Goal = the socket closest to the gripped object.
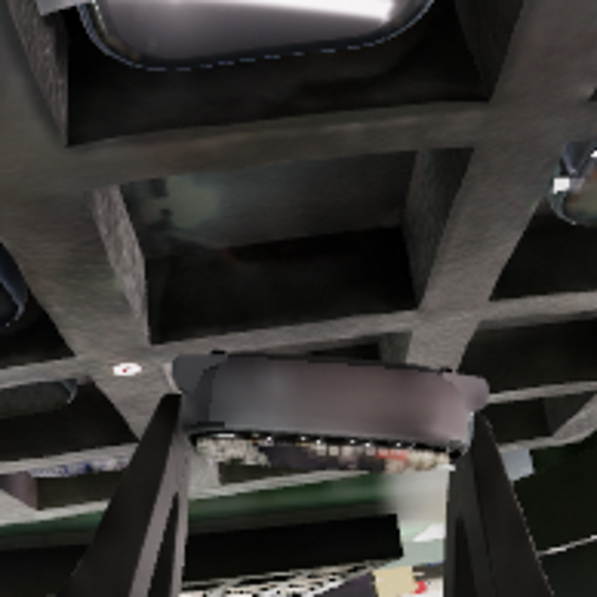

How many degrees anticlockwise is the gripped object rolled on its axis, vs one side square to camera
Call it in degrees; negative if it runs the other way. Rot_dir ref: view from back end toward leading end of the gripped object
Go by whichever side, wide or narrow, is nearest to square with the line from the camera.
-5

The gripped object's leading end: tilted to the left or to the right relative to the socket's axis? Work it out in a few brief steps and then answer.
Leading end at (325, 373)
10 mm back along its center line: (322, 433)
If it were straight, that would be at (335, 430)
The difference has a component of 12.9 px to the left
At about 6.15 px/mm, that's 12.9 / 6.15 = 2.1 mm
Its back end leans asin(2.1 / 10) = 12° that way, so its leading end points to the right
=> right

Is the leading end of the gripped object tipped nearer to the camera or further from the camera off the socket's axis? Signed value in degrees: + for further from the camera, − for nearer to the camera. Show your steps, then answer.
Leading end at (325, 373)
10 mm back along its center line: (322, 433)
If it were straight, that would be at (335, 430)
The difference has a component of 1.8 px further from the camera
At about 1.65 px/mm, that's 1.8 / 1.65 = 1.1 mm
Its back end leans asin(1.1 / 10) = 6° that way, so its leading end points nearer to the camera
=> -6

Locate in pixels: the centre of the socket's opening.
(282, 259)

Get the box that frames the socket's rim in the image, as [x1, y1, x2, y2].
[78, 144, 476, 345]

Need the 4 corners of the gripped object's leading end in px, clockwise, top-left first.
(204, 339), (464, 360), (419, 400), (213, 385)

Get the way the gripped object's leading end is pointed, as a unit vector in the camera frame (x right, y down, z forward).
[0.05, -0.99, 0.16]

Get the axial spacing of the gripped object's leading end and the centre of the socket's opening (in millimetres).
22.4 mm

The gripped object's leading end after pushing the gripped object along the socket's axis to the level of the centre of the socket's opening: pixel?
(306, 255)
